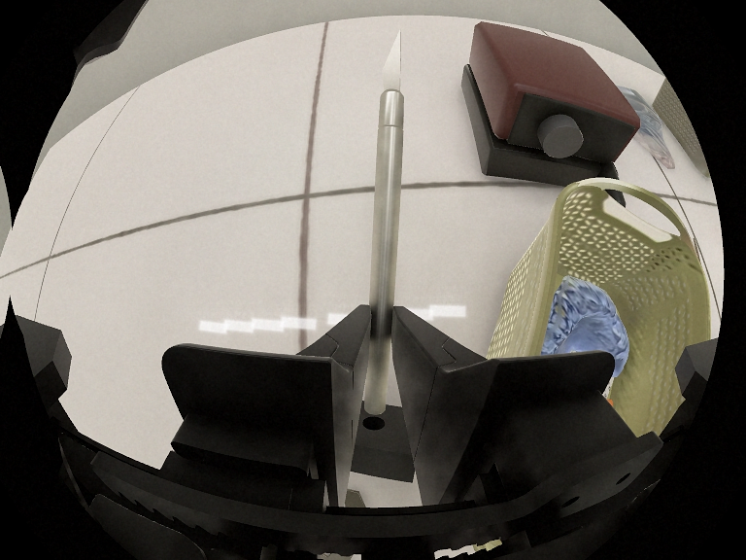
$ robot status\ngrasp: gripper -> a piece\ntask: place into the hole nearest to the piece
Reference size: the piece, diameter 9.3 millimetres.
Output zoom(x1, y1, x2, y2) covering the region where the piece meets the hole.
zoom(300, 330, 430, 460)
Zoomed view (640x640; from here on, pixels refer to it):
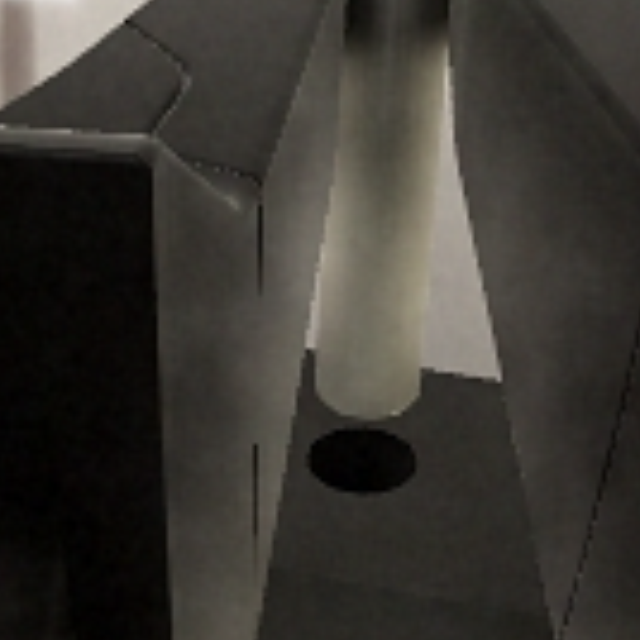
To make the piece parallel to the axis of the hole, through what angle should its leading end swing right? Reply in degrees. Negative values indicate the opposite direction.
0
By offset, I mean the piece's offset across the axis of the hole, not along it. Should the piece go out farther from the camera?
Yes
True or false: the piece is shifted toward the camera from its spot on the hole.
True
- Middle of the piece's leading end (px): (366, 393)
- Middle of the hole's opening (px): (362, 459)
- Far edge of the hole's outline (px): (364, 427)
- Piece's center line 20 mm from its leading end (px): (379, 207)
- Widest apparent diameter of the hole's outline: 111 px
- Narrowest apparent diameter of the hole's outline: 67 px
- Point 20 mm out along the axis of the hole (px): (374, 289)
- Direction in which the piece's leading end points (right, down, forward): [-0.05, 0.98, 0.21]
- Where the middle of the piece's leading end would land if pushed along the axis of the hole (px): (360, 478)
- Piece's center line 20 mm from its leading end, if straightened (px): (379, 205)
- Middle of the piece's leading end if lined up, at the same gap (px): (368, 376)
